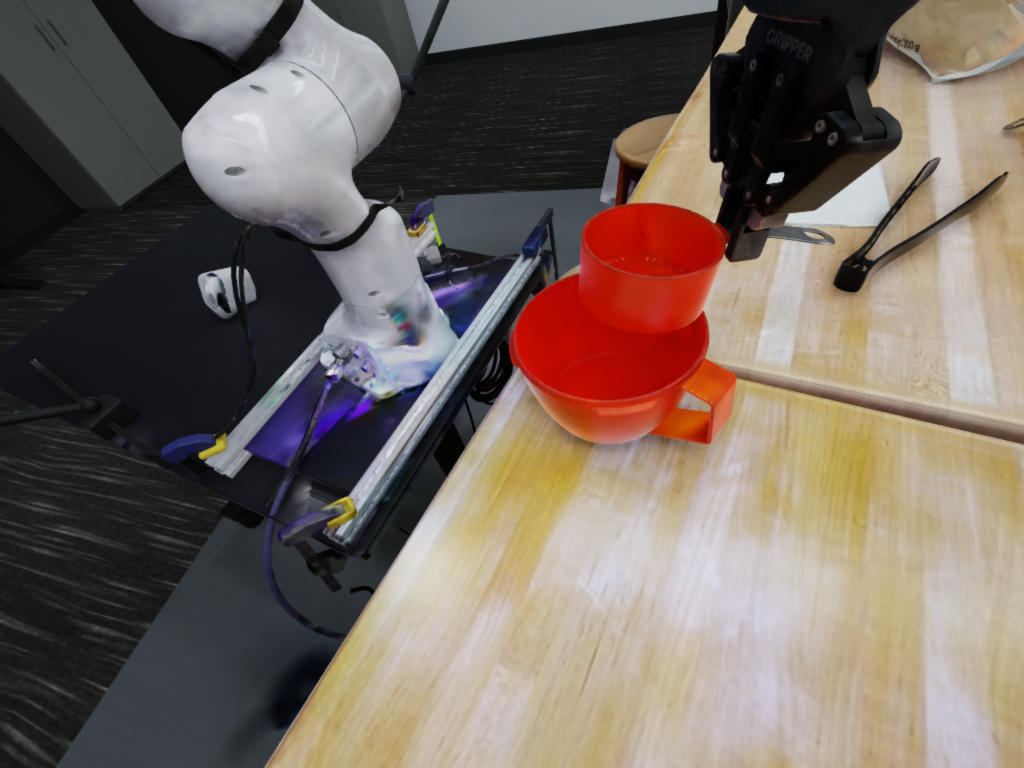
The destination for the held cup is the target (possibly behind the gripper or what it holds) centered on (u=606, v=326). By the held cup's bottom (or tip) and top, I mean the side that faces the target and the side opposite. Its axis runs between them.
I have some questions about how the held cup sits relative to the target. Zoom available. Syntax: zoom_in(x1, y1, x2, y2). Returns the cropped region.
zoom_in(460, 120, 920, 580)
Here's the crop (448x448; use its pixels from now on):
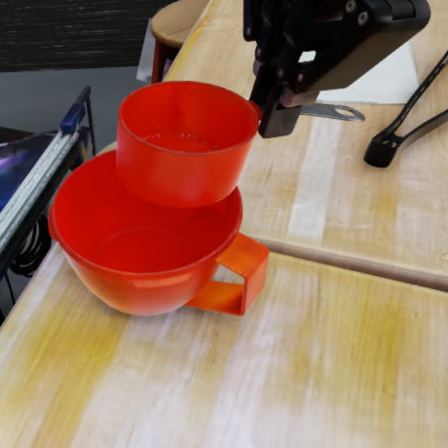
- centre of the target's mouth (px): [142, 201]
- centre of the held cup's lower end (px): [175, 169]
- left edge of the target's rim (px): [55, 202]
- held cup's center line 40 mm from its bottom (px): [185, 119]
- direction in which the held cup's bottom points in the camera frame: [0.05, 0.66, 0.75]
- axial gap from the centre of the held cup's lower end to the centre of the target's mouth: 16.6 mm
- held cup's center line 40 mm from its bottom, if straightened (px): [178, 121]
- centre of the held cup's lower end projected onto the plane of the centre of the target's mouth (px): [174, 186]

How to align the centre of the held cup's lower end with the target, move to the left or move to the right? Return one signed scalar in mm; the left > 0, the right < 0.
+23.1

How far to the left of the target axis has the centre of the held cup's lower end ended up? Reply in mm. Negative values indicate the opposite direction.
-23.1

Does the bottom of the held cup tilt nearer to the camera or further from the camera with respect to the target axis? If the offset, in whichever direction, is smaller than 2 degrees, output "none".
nearer

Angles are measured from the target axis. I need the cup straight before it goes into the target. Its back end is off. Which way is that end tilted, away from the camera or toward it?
Away from the camera.

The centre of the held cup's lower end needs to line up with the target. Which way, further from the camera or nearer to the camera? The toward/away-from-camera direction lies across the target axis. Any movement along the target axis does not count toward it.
nearer

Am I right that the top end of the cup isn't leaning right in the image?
No
